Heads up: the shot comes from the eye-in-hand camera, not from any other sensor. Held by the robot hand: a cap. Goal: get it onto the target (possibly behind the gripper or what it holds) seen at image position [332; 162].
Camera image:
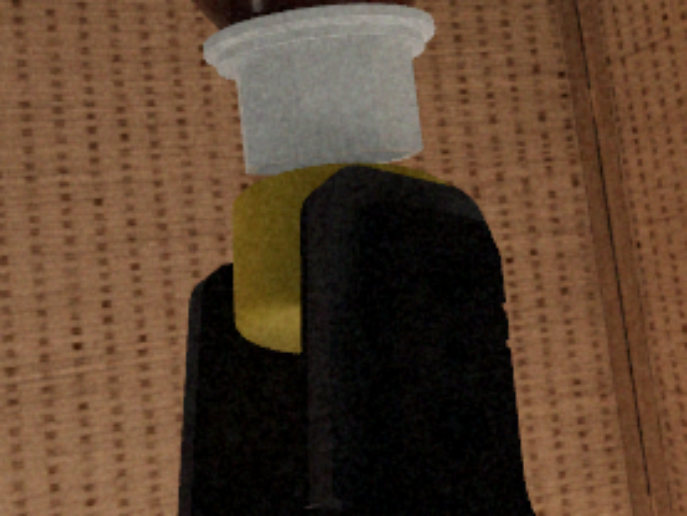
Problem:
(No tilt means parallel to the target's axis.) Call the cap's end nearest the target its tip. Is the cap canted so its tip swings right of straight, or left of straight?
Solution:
Right
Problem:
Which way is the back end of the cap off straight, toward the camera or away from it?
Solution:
Toward the camera, by 18°.
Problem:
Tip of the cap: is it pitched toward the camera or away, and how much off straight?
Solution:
Away, 18°
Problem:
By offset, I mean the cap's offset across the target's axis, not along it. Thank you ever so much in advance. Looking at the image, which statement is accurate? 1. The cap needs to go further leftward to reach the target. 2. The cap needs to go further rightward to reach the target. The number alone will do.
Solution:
1
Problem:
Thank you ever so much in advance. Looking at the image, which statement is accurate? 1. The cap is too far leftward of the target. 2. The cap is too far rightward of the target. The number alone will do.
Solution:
2
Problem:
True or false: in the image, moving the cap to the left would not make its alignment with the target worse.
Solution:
True
